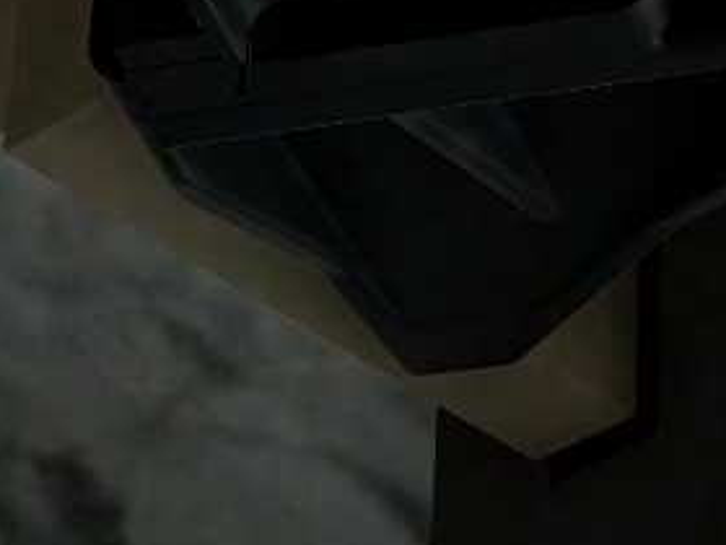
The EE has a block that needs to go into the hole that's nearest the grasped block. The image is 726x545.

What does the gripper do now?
Tilt the block's back end 2° away from the camera, pivoting on its leading end. Shift the block 1.7 mm toward the camera. Then guide it straight in.

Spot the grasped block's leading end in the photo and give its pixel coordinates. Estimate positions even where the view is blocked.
(589, 340)

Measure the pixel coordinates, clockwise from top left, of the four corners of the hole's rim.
(554, 280), (662, 220), (658, 430), (548, 488)

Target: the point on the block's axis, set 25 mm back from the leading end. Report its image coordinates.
(423, 240)

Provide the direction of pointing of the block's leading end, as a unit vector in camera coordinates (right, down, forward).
[0.71, 0.40, 0.58]

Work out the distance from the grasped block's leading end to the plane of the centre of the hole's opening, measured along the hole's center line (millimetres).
1.5

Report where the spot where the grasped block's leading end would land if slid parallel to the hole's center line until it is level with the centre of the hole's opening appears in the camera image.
(598, 346)
